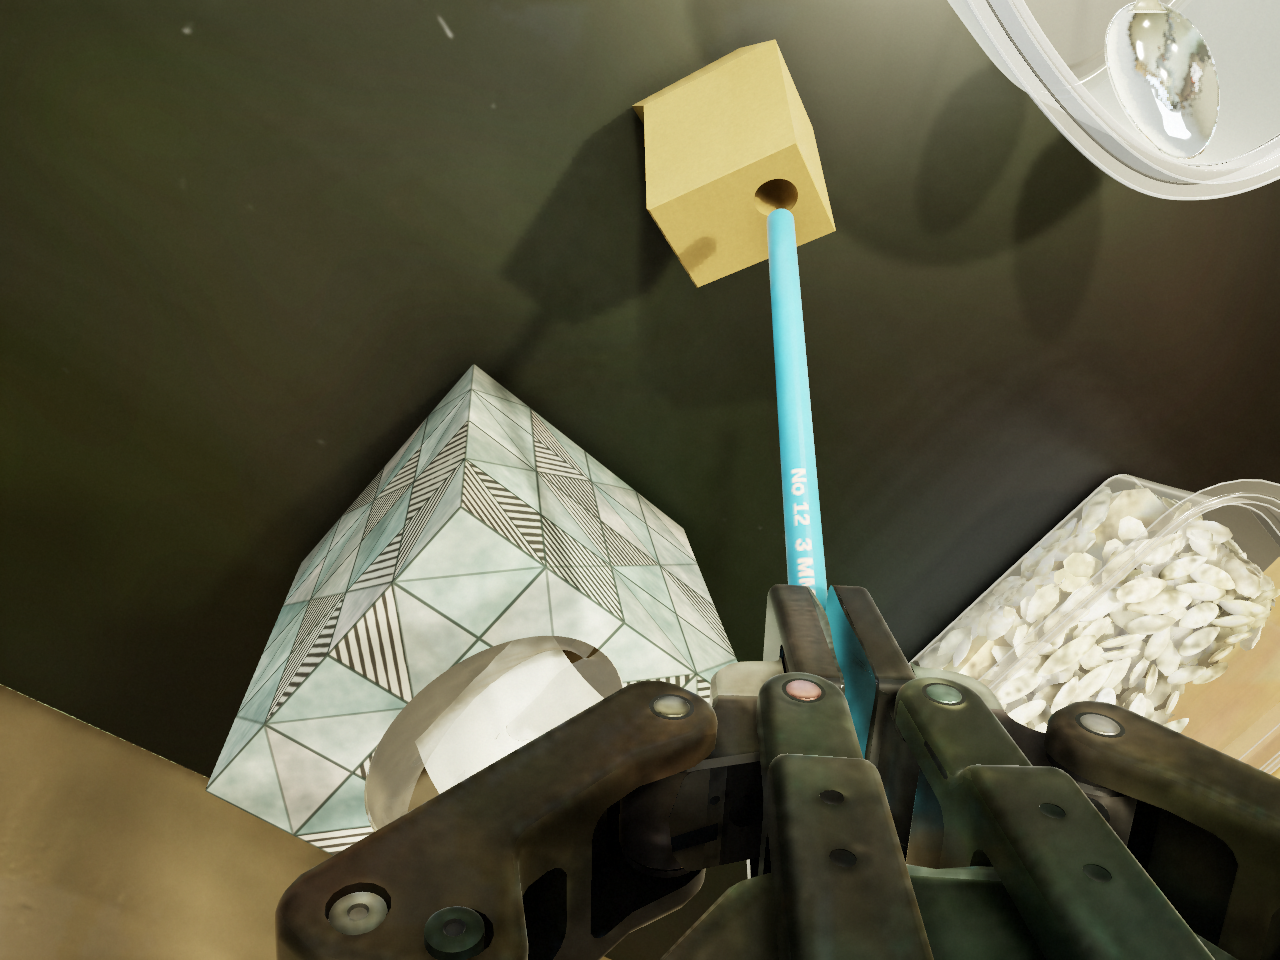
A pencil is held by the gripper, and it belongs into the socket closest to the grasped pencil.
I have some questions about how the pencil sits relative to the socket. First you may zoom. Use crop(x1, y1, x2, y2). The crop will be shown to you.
crop(660, 80, 870, 290)
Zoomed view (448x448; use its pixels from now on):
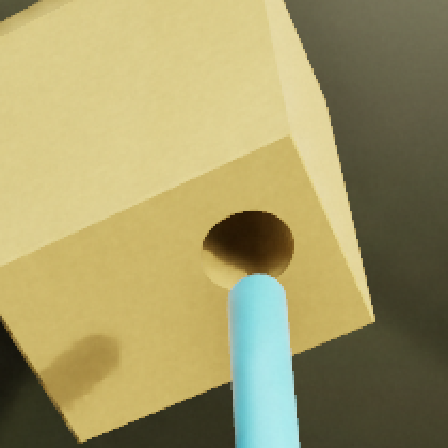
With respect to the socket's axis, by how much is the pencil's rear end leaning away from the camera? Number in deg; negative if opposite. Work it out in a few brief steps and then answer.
If it were straight, the pencil would be seen about 38° from end-on
It's seen about 37° from end-on
Its rear end leans 38 - 37 = 1° nearer to the camera, so its leading end points further from the camera
=> -1
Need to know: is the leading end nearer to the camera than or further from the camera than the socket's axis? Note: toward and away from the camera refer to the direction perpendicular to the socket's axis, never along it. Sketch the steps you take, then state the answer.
Leading end at [256, 294], socket at [247, 251]
Gap along the axis ≈ 14.6 mm
Pushed straight in, it lands at [244, 224]
Its miss has a component of 27.0 px nearer to the camera
Scale that way ≈ 6.4 px/mm
Offset = 27.0 / 6.4 = 4.2 mm
=> Nearer
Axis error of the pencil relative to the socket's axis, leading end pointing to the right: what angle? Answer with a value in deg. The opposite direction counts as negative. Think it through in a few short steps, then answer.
Leading end at [256, 294]
20 mm back along its center line: [263, 399]
If it were straight, that would be at [273, 399]
The difference has a component of 9.8 px to the left
At about 8.55 px/mm, that's 9.8 / 8.55 = 1.1 mm
Its rear end leans asin(1.1 / 20) = 3° that way, so its leading end points to the right
=> 3
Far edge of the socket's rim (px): [253, 289]
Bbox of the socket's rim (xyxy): [199, 210, 294, 290]
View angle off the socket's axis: 37 degrees
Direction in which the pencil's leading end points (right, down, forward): [0.05, -0.80, 0.60]
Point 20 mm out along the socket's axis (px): [263, 348]
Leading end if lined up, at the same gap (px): [259, 321]
